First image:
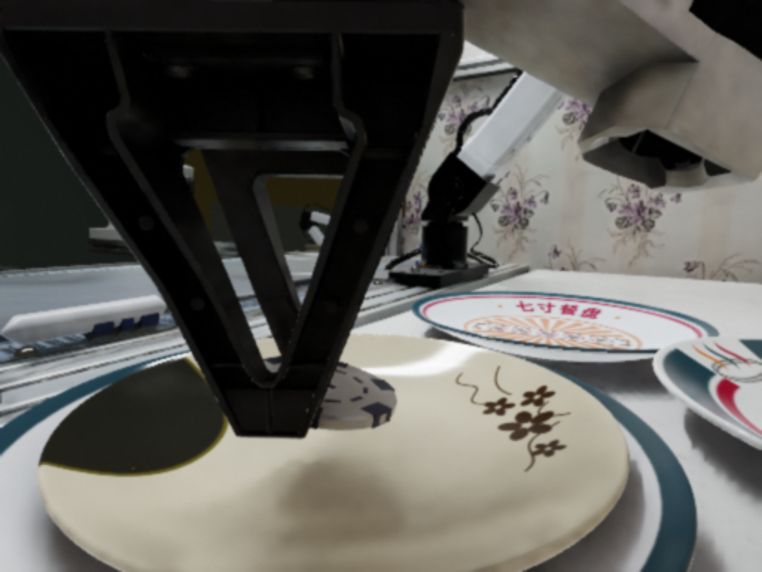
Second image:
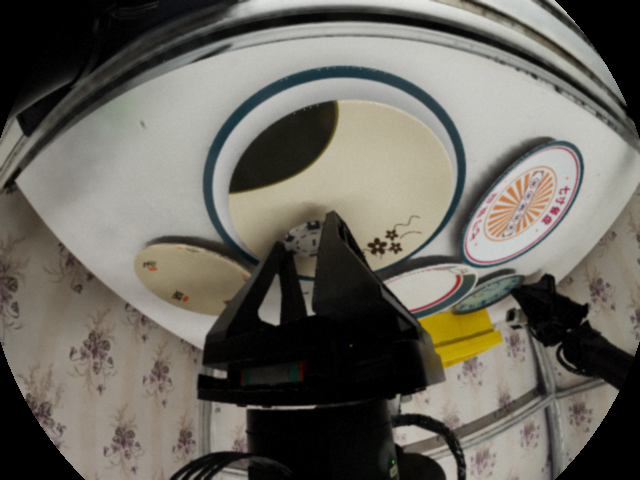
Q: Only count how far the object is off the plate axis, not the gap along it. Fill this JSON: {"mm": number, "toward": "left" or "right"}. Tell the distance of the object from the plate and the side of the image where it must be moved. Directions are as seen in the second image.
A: {"mm": 24.0, "toward": "right"}
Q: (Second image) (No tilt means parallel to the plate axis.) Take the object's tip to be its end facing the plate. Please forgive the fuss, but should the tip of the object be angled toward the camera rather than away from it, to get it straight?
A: No
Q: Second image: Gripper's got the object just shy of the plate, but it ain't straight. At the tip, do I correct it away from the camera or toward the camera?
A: Away
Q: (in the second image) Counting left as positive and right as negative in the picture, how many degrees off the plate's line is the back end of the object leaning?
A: -6°
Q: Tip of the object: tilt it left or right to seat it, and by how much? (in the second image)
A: Right by 6°
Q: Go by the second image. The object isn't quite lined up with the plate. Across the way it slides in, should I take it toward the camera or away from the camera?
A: toward
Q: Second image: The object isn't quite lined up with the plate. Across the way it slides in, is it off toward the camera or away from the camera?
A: away
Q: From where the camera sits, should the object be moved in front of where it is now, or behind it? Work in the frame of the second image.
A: in front
